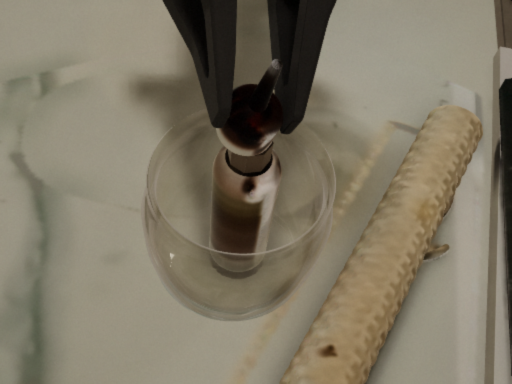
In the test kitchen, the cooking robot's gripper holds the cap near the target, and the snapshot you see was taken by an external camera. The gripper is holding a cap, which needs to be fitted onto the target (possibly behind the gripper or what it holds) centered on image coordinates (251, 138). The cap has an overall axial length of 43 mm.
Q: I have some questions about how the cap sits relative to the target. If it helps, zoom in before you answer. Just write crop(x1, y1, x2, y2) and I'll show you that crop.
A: crop(140, 0, 380, 240)
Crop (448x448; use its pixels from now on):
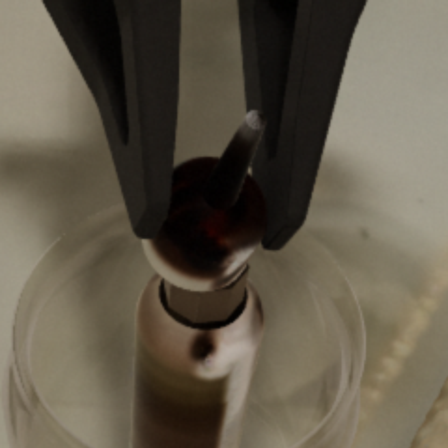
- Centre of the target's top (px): (207, 258)
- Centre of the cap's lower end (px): (194, 243)
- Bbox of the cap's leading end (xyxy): [140, 195, 248, 293]
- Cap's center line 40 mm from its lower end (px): (252, 128)
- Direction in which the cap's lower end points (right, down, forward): [-0.24, 0.35, 0.91]
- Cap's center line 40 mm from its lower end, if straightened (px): (216, 83)
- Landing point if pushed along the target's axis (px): (192, 257)
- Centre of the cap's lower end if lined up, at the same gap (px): (210, 244)

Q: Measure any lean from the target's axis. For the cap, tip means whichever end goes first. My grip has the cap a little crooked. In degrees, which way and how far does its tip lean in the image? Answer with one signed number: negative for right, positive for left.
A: 9.4°

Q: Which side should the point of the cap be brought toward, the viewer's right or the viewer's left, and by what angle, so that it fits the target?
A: The viewer's right, 9.4°

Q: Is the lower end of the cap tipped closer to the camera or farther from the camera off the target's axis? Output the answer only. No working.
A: Farther

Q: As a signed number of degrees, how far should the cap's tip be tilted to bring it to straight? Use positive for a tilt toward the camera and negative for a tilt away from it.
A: +10.4°
